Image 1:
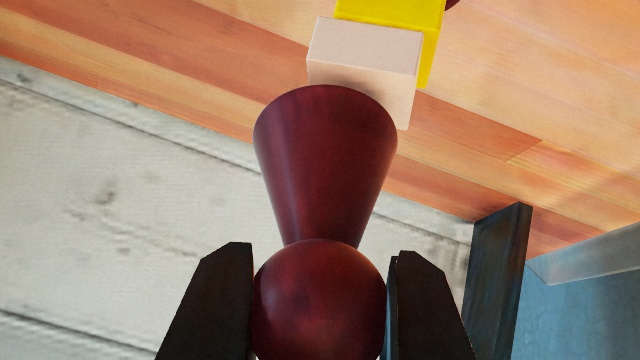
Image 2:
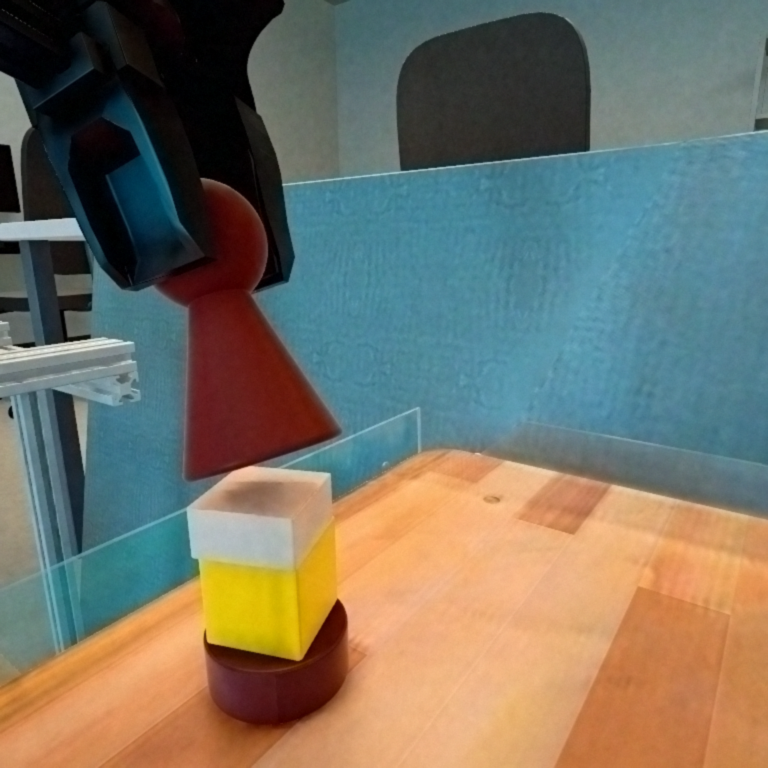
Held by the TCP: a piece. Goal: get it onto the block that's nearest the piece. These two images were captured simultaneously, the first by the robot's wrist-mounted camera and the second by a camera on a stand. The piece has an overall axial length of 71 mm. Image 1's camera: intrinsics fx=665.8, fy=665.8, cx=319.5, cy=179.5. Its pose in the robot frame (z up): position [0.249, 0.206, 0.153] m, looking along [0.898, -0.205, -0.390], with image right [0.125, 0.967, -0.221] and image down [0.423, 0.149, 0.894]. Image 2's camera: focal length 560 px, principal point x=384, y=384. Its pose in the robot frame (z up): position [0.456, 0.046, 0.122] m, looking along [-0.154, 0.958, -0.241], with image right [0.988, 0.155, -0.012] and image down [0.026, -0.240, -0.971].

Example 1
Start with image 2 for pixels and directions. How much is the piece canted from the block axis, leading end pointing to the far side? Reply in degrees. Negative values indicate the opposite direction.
-20
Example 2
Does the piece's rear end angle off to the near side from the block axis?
No
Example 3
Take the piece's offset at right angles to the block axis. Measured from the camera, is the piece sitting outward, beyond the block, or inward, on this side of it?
Inward
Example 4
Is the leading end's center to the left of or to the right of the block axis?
Right
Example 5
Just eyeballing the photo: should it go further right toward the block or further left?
It should go further left.
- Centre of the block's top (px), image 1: x=359, y=97
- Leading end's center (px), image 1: x=325, y=139
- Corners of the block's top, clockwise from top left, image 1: x=304, y=58, x=416, y=77, x=407, y=131, x=311, y=114
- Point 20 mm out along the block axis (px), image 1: x=344, y=162
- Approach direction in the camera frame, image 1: [0.22, -0.89, 0.39]
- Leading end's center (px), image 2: x=266, y=458
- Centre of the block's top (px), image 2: x=263, y=488
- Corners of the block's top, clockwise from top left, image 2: x=184, y=507, x=239, y=464, x=332, y=472, x=292, y=519
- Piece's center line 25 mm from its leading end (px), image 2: x=238, y=361
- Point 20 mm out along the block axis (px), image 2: x=258, y=416
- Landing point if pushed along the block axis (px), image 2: x=269, y=502
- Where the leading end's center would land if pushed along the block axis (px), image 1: x=334, y=103
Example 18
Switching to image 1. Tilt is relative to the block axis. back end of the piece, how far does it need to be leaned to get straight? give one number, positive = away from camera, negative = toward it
+21°
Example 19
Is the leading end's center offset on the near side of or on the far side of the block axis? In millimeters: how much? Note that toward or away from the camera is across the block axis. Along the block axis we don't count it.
Far side, 6.1 mm
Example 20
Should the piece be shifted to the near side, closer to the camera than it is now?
Yes
